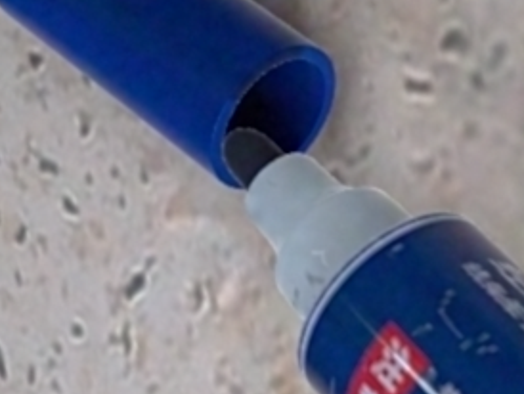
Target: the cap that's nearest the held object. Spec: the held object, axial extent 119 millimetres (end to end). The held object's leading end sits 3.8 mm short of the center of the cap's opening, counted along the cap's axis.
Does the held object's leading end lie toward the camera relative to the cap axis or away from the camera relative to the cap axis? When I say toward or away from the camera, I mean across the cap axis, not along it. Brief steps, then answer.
Leading end at (231, 136), cap at (276, 119)
Gap along the axis ≈ 3.8 mm
Pushed straight in, it lands at (202, 114)
Its miss has a component of 60.8 px toward the camera
Scale that way ≈ 6.48 px/mm
Offset = 60.8 / 6.48 = 9.4 mm
So: Toward
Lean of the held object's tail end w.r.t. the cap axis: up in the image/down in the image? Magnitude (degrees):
7 degrees down
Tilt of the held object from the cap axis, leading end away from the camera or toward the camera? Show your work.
If it were straight, the held object would be seen about 55° from end-on
It's seen about 51° from end-on
Its tail end leans 55 - 51 = 4° toward the camera, so its leading end points away from the camera
So: Away
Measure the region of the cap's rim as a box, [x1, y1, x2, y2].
[224, 59, 325, 176]
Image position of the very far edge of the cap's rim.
(305, 142)
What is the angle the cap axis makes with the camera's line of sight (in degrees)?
56
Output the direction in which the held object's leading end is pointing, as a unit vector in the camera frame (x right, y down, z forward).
[-0.63, -0.60, 0.50]
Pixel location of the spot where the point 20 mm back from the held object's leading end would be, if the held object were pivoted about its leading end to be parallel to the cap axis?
(392, 259)
